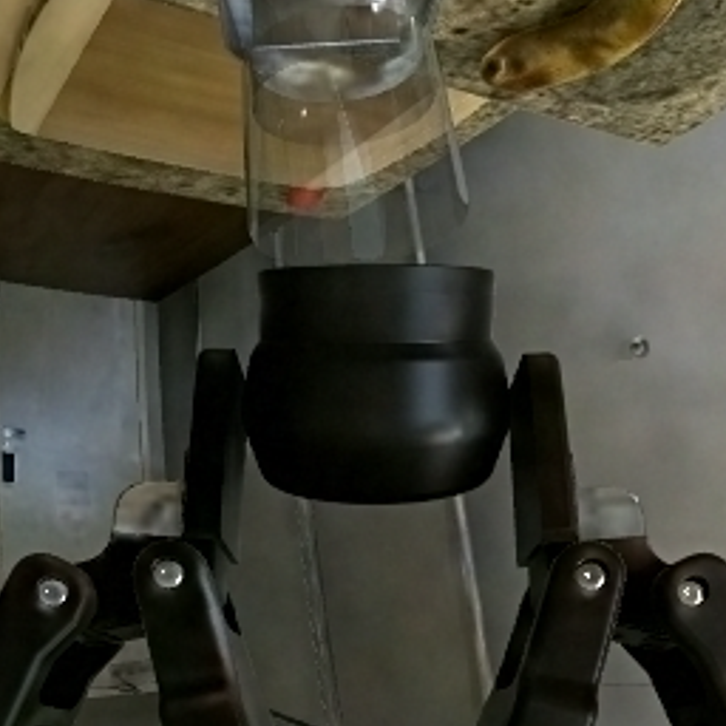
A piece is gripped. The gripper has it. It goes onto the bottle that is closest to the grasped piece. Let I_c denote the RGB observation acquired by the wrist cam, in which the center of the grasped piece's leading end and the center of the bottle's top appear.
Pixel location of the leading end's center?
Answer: (376, 275)
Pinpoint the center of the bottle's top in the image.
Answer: (360, 233)
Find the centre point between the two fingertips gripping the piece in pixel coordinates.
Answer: (377, 361)
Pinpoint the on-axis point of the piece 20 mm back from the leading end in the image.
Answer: (376, 373)
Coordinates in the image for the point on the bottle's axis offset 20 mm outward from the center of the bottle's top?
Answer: (373, 331)
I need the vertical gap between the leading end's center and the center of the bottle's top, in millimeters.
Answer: 8 mm
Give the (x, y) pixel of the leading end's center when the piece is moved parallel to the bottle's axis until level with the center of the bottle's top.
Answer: (371, 239)
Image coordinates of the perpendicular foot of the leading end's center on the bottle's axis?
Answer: (365, 270)
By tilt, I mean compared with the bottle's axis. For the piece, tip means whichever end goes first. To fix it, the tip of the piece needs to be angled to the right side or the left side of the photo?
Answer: It needs to be angled to the left side.
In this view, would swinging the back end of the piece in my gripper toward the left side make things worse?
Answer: Yes
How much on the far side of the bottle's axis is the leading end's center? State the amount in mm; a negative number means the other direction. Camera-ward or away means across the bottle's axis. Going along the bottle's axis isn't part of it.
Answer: 4
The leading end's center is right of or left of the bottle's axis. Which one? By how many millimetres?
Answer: right, 2 mm
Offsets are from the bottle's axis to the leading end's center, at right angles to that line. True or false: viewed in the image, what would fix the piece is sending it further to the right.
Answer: False
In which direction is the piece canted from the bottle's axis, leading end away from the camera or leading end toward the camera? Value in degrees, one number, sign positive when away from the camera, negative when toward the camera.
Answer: -11
